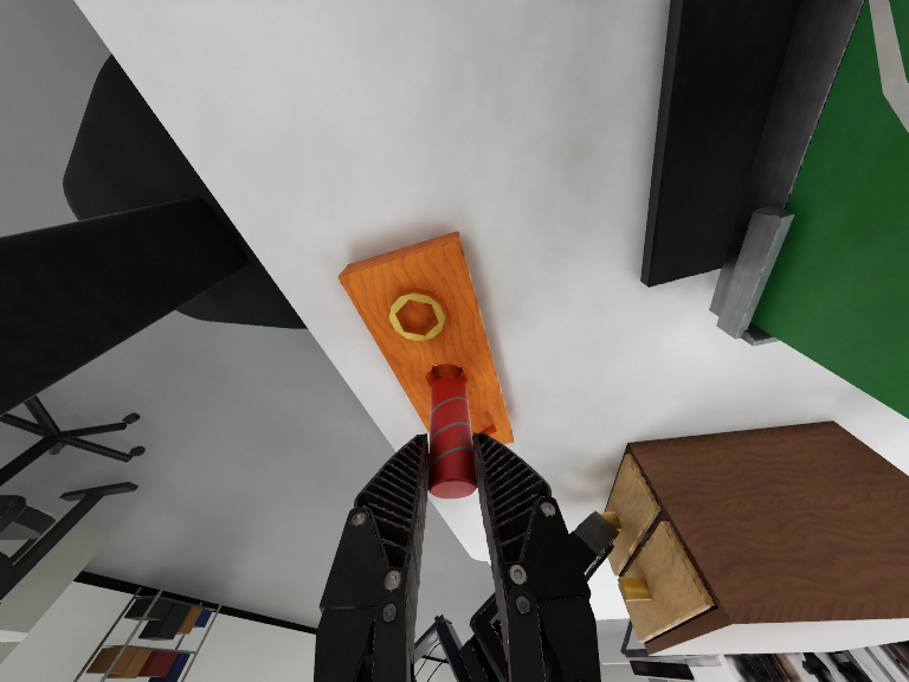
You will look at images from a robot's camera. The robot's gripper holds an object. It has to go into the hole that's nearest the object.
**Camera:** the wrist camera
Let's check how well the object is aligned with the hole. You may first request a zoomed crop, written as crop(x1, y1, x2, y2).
crop(360, 330, 540, 510)
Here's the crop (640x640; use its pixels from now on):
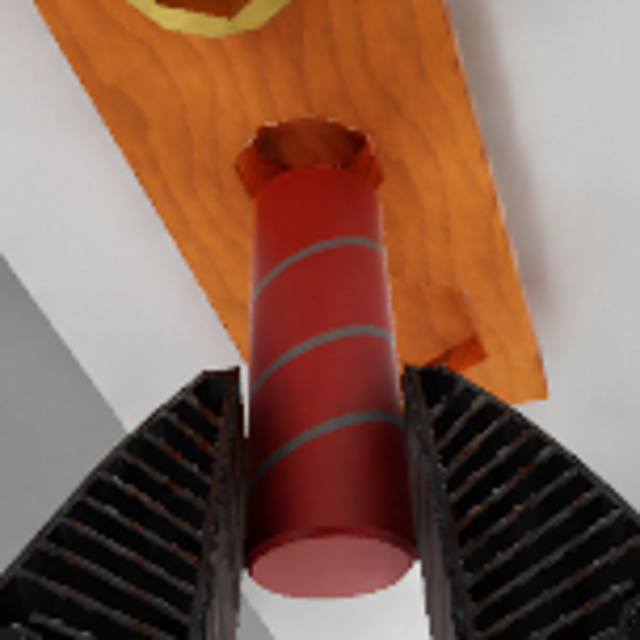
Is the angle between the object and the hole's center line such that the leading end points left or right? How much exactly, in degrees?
3 degrees left
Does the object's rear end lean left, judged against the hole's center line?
no
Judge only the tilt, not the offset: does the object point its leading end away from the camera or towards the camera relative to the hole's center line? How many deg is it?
4 degrees towards
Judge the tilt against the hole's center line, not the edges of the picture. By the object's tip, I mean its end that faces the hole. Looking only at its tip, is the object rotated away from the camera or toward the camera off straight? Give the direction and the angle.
Toward the camera, 4°
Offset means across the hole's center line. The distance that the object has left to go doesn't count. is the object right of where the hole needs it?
yes
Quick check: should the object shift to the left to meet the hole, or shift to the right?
It should shift to the left.
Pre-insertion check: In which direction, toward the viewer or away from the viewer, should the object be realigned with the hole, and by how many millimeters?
Toward the viewer, 3.1 mm
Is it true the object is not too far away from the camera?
No
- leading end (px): [316, 204]
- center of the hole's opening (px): [308, 171]
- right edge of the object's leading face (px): [380, 203]
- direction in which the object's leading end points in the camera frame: [-0.05, -0.65, 0.76]
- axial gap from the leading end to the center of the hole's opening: 5.5 mm
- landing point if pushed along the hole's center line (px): [317, 183]
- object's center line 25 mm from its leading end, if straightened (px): [314, 315]
